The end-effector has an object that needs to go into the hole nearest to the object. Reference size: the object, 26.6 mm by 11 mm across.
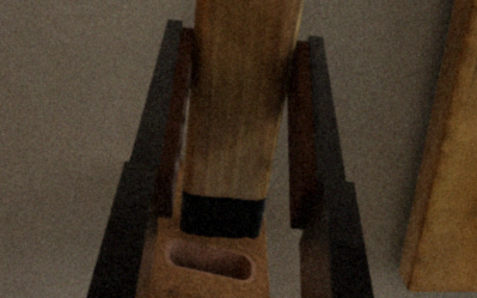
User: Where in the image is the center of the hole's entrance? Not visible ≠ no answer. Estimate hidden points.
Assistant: (211, 260)
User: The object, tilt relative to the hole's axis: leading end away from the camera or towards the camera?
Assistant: away
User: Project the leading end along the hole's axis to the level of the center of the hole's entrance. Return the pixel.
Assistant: (212, 247)
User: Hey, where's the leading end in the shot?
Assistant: (220, 227)
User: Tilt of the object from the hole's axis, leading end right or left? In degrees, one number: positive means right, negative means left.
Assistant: 9
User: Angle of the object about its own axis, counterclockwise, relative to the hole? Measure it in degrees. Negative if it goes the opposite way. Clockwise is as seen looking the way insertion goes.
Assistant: 1
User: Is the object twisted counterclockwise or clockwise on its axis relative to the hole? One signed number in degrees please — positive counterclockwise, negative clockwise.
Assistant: 1
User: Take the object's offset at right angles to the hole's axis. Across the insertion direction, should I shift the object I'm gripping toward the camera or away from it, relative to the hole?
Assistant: I should shift it toward the camera.
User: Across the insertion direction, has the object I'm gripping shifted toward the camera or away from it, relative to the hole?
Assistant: It has shifted away from the camera.
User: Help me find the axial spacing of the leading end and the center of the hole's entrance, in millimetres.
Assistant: 8.9 mm
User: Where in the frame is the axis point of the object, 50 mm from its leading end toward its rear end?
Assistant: (236, 104)
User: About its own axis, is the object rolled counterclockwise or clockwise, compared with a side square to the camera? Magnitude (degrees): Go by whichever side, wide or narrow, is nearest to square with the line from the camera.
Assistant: counterclockwise, 4 deg
